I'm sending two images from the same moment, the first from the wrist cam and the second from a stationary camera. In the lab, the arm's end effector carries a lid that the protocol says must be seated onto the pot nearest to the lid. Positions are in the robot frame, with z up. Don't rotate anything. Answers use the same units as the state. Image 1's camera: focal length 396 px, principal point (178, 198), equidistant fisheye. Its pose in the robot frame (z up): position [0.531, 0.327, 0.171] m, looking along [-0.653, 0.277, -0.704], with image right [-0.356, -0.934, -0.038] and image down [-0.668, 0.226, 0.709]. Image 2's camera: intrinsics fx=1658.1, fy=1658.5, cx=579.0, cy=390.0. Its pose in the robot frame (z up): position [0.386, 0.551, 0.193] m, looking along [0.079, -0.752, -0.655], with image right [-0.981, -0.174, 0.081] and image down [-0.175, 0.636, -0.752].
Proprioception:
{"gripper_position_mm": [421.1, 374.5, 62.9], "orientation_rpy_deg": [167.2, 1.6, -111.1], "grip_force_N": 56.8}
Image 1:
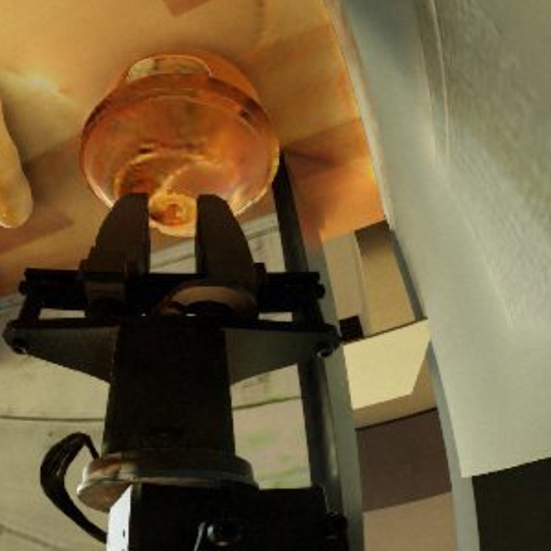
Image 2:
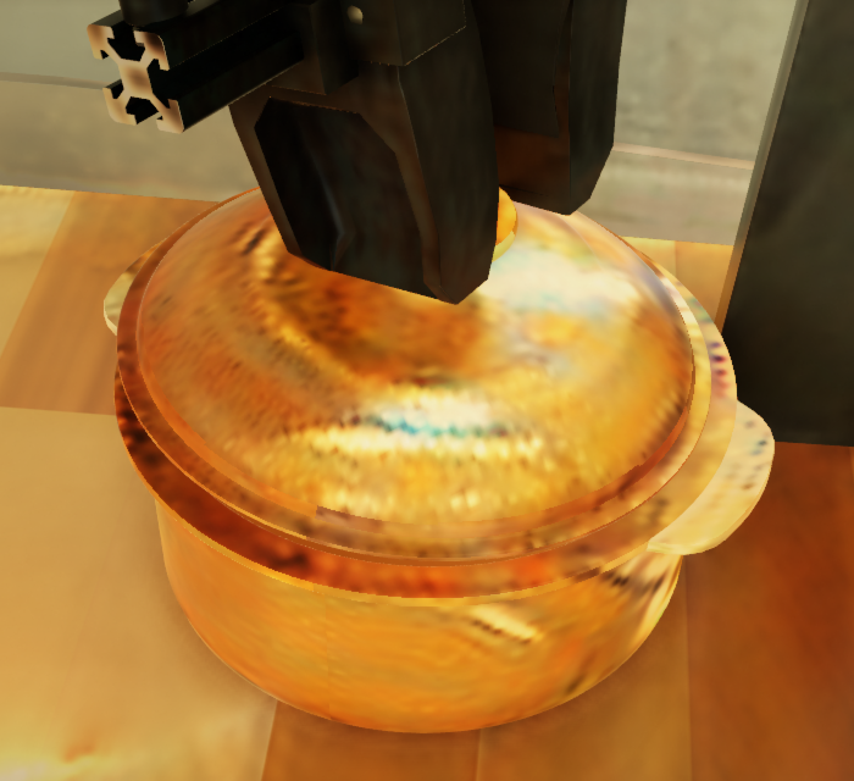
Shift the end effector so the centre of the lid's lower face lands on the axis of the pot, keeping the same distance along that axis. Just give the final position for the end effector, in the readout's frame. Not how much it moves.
[419.9, 373.6, 62.9]
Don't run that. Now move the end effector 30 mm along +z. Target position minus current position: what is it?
[0.0, 0.0, 30.0]
